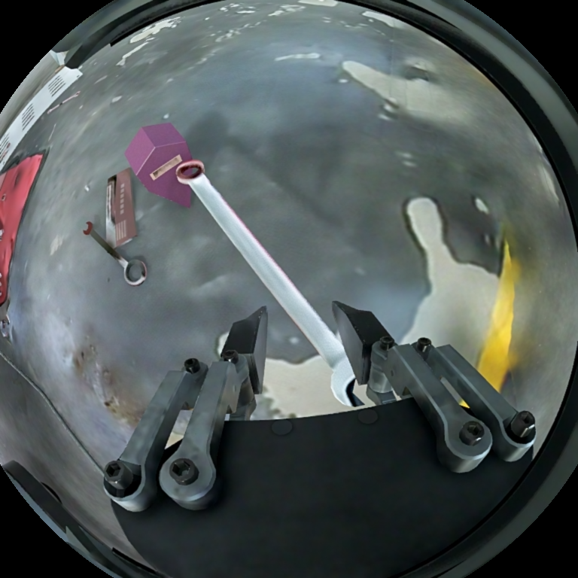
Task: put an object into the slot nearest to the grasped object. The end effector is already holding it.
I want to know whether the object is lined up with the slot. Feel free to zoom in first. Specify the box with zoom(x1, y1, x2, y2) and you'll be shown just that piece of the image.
zoom(150, 110, 290, 250)
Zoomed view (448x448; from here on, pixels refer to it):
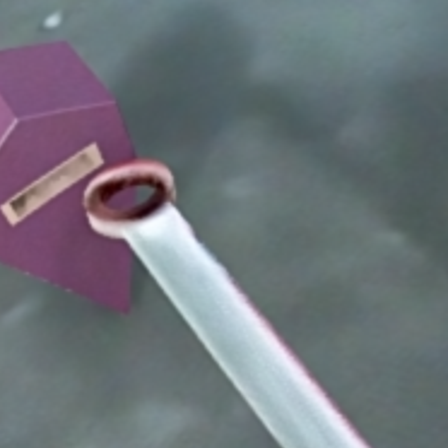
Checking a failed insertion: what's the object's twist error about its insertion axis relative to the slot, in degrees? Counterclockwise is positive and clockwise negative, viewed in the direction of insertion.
-7°
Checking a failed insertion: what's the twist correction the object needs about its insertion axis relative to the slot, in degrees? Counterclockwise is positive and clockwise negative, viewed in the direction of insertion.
7°
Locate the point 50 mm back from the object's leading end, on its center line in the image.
(198, 283)
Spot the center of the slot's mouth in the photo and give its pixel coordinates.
(52, 183)
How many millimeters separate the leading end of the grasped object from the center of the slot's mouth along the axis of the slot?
12.0 mm
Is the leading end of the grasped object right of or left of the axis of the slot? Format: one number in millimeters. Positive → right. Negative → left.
14.2
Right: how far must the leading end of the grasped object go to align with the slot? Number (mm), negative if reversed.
-14.2
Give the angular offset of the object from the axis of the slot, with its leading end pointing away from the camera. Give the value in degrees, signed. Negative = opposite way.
9
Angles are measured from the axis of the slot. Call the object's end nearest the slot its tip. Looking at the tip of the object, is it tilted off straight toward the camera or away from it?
Away
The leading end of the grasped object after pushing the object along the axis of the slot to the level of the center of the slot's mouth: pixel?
(93, 150)
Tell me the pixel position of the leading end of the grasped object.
(112, 175)
